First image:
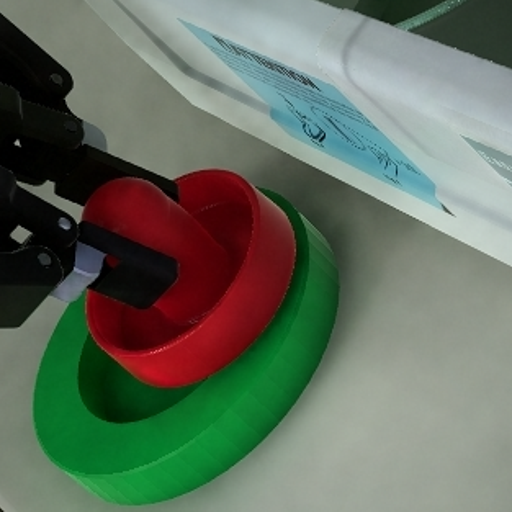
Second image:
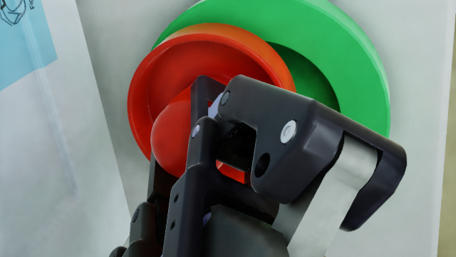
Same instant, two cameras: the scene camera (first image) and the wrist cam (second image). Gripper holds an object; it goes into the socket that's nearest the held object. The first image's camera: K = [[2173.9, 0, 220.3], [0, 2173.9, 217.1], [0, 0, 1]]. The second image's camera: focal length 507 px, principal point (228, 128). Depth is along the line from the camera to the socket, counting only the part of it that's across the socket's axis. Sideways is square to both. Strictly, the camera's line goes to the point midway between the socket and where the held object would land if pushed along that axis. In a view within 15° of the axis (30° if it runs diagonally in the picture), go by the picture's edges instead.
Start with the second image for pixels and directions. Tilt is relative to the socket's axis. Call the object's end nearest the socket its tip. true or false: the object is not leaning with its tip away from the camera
false
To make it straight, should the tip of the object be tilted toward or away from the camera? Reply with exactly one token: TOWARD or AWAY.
TOWARD
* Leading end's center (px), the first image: (207, 292)
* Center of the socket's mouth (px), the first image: (165, 326)
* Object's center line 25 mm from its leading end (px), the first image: (161, 253)
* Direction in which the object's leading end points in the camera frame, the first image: [0.60, 0.53, 0.60]
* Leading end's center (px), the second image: (217, 102)
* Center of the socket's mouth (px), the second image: (257, 120)
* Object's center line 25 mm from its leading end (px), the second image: (203, 122)
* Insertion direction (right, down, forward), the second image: [0.26, -0.44, 0.86]
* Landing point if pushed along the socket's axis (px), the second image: (219, 100)
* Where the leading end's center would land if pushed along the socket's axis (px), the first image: (212, 297)
